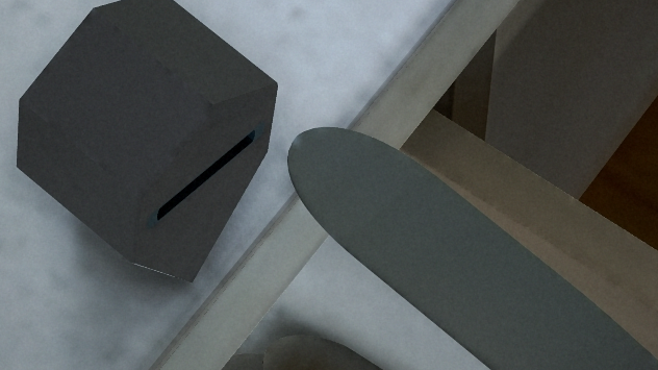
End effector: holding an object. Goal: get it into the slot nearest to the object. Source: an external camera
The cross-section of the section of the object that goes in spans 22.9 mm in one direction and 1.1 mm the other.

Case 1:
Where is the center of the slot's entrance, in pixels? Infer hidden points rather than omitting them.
(206, 174)

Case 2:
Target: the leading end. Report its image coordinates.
(297, 136)

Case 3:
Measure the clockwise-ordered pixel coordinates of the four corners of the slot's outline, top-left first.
(157, 210), (255, 128), (253, 140), (156, 222)

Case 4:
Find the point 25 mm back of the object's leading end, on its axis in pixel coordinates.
(399, 220)

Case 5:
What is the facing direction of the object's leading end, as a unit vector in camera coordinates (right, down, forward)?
[-0.73, -0.60, 0.32]

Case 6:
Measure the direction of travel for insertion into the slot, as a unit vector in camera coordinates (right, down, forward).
[-0.74, -0.59, 0.32]

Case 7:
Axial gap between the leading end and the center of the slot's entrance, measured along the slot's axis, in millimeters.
5.8 mm

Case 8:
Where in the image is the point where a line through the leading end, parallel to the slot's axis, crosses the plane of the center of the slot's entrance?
(274, 117)

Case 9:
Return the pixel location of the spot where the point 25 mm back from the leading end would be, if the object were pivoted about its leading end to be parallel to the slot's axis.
(400, 218)

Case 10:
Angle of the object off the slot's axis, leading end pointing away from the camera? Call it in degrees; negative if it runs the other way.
0

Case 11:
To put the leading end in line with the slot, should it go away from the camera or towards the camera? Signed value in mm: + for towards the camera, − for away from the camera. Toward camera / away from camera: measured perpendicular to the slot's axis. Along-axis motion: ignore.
8.8

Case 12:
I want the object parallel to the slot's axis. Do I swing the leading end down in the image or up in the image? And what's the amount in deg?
1° down

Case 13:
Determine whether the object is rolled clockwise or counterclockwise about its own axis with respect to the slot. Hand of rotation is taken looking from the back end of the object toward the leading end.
counterclockwise
